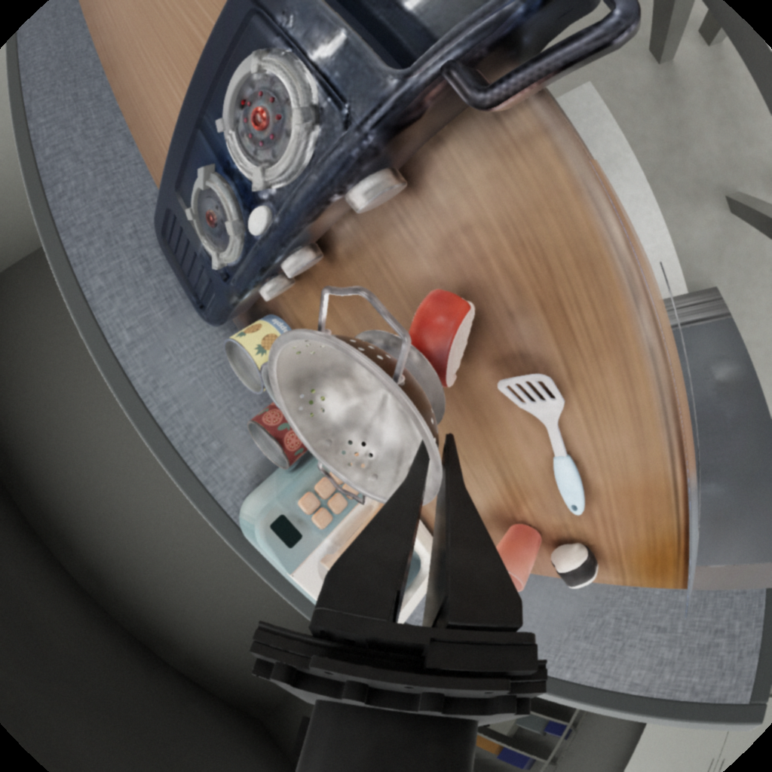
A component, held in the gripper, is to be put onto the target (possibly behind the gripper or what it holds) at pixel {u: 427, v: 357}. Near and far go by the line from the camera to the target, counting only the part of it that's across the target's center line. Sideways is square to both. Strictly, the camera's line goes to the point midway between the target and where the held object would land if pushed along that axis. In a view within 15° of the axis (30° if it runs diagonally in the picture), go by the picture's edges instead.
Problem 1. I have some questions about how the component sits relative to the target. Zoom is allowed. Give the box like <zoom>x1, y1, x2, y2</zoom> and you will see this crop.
<zoom>290, 290, 470, 470</zoom>
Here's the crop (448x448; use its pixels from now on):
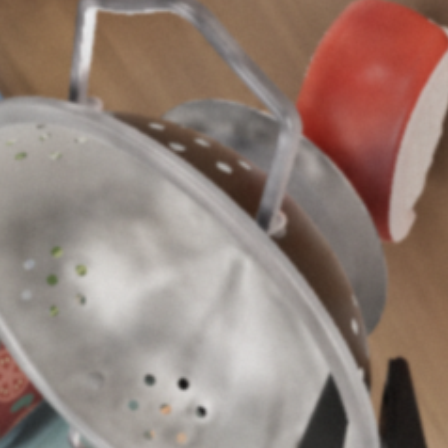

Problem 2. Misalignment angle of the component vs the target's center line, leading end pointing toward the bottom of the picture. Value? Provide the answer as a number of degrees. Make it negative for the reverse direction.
0

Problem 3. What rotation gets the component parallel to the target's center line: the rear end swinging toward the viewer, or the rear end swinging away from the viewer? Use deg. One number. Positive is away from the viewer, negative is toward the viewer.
0

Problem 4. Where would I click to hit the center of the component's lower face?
(256, 233)

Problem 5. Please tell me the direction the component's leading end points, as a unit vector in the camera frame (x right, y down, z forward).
[0.59, -0.55, 0.59]

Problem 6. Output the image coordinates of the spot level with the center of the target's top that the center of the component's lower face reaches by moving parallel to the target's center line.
(325, 168)

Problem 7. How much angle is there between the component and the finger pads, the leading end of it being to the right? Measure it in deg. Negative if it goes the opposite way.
26

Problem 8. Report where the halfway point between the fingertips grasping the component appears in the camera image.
(370, 379)

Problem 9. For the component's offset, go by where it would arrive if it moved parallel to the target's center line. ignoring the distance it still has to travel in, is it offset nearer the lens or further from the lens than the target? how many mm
further from the lens, 4.6 mm

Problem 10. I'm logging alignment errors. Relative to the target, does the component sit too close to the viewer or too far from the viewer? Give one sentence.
It sits too far from the viewer.

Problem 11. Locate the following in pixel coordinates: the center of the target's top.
(343, 166)

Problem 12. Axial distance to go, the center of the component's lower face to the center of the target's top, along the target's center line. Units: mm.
26.0 mm

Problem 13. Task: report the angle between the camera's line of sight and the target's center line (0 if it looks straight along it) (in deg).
45°

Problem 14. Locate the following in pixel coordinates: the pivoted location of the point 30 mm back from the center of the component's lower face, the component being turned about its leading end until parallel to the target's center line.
(161, 323)

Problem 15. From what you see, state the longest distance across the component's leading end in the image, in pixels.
301 px

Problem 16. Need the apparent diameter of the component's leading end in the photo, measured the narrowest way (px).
186 px
